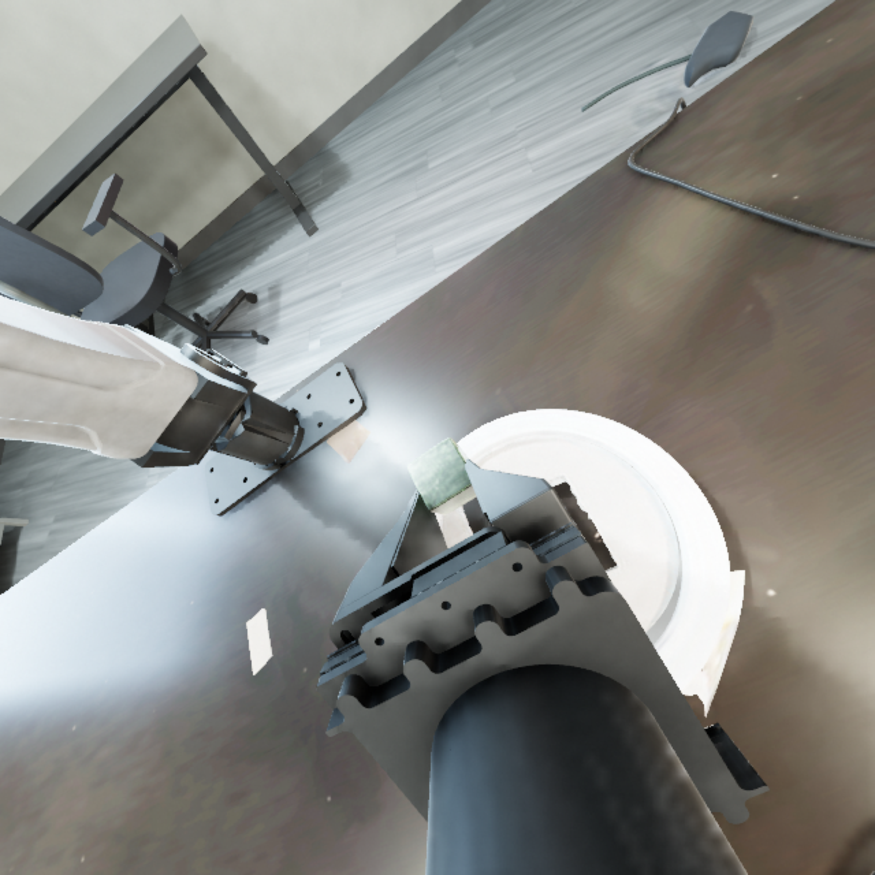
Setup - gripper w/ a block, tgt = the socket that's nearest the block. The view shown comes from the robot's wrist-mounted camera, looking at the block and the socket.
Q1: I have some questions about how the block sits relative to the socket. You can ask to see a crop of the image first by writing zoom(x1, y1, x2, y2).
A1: zoom(410, 430, 590, 610)
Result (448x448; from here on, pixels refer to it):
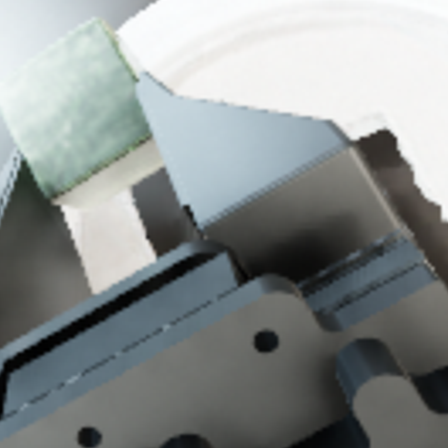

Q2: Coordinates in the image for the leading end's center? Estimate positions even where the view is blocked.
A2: (110, 128)

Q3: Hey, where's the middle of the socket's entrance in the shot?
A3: (189, 178)

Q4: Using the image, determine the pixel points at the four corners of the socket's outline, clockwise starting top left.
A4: (109, 151), (221, 95), (277, 207), (157, 264)

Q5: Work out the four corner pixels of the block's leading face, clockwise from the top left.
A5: (34, 111), (131, 47), (194, 147), (88, 214)

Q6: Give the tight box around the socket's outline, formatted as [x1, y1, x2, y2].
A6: [109, 95, 277, 264]

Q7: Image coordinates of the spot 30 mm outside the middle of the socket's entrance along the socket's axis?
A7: (164, 160)

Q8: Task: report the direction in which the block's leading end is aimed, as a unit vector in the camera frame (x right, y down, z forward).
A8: [0.32, 0.29, 0.90]

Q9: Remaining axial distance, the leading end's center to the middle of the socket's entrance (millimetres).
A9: Can't tell exactly from nearly end-on: about 31 to 55 mm. A side view would help.

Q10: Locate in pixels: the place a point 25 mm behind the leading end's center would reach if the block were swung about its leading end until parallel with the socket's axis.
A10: (75, 105)

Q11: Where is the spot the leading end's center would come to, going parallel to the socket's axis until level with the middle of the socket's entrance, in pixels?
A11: (153, 157)

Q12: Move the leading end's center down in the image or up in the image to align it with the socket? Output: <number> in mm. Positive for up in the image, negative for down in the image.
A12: -6.6

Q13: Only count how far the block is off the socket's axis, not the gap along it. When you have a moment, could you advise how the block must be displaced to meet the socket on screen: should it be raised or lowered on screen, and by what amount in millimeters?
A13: Lowered, 6.6 mm

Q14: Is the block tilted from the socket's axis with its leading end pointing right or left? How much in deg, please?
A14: Left, 2°

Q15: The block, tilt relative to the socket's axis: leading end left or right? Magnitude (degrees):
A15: Left, 2°

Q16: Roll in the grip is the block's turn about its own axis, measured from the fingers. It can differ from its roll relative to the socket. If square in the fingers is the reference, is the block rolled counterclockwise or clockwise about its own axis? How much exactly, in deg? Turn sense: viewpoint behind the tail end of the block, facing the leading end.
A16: Counterclockwise, 2°
